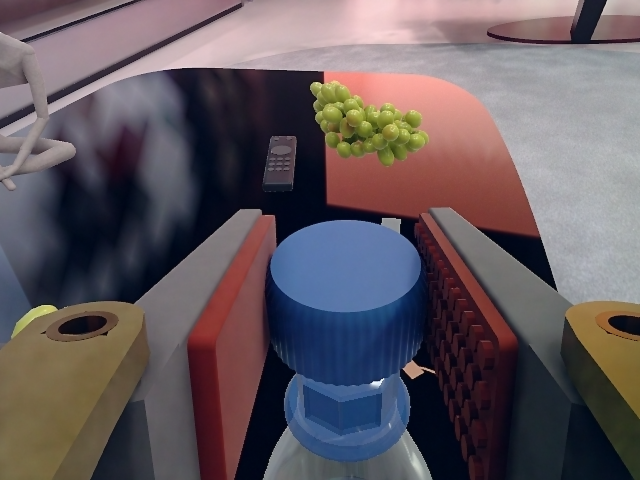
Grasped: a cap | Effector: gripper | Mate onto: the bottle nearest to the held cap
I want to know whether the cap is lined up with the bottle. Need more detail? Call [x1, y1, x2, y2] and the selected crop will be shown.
[180, 110, 550, 480]
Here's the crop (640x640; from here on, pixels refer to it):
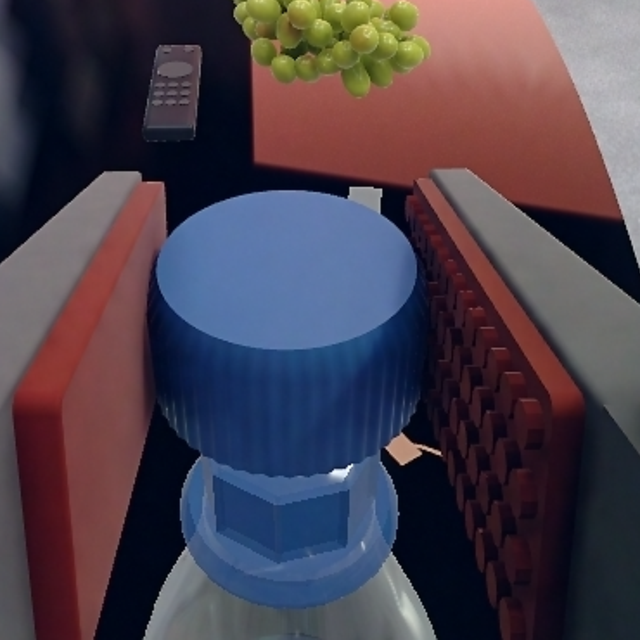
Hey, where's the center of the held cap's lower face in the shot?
[287, 371]
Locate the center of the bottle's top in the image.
[288, 428]
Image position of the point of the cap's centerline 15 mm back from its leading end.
[285, 268]
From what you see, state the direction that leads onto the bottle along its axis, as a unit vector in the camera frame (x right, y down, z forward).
[0.03, 0.81, 0.59]
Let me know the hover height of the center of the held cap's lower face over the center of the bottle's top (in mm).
20.2 mm
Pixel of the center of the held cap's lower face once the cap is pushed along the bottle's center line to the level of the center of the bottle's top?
[287, 483]
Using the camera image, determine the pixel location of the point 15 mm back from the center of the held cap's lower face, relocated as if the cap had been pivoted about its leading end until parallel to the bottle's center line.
[286, 269]
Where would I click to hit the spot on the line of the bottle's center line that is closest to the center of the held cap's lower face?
[288, 317]
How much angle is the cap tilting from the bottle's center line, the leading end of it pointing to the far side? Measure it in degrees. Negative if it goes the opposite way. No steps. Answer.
-1
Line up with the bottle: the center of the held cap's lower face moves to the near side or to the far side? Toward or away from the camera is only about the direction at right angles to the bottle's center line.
Far side
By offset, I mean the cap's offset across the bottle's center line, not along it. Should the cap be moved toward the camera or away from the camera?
away from the camera
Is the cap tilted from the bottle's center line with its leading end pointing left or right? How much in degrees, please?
0°
